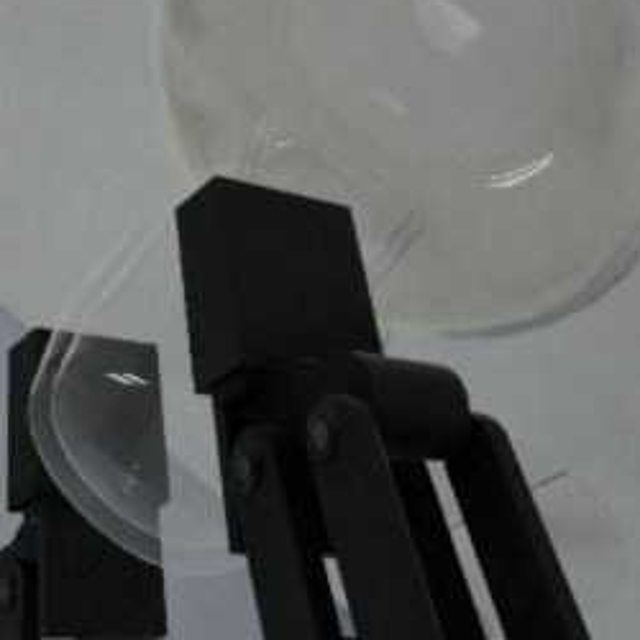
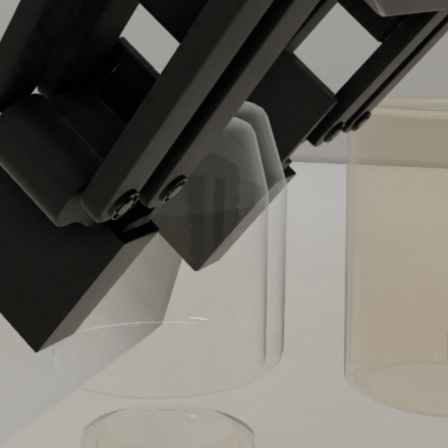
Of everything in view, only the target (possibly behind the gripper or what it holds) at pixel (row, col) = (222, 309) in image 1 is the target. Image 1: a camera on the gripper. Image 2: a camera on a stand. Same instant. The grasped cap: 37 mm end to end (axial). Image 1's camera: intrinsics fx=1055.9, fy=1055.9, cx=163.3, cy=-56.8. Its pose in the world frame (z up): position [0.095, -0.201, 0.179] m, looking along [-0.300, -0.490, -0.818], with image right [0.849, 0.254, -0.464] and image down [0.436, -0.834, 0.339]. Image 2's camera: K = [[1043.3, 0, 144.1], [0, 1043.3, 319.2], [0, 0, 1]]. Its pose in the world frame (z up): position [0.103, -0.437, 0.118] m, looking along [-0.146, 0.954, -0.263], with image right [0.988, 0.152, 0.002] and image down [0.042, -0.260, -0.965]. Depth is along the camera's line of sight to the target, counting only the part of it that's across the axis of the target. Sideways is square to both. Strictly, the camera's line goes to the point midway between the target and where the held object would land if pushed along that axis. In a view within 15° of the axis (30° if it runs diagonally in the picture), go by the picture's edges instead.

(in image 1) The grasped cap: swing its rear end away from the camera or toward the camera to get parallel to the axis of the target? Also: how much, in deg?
Toward, 1 degree

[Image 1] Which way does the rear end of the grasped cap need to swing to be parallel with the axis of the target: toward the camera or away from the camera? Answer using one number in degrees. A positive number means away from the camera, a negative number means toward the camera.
-1

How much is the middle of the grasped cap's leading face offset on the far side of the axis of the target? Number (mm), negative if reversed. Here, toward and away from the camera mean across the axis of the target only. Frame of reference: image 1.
2

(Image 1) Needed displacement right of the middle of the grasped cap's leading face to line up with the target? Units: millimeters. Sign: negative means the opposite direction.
1

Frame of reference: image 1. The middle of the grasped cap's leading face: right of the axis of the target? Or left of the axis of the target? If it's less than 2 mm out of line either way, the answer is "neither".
neither

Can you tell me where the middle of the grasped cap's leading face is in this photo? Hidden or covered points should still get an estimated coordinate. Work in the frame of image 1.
[269, 272]

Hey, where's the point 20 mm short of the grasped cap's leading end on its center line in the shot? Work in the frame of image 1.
[199, 375]

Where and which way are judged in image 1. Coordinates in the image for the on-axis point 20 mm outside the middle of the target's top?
[251, 314]

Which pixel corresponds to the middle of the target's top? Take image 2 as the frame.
[168, 424]

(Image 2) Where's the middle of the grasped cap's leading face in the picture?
[159, 360]

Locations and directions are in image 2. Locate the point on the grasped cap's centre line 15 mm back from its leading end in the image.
[157, 254]

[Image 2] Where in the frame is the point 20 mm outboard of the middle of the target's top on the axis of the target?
[169, 288]

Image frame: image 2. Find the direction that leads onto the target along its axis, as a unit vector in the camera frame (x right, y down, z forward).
[0.00, 0.96, 0.26]

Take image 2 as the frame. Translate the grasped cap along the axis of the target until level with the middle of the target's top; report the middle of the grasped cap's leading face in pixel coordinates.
[158, 429]

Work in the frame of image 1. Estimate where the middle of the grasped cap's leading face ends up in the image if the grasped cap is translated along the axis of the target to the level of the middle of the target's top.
[297, 228]
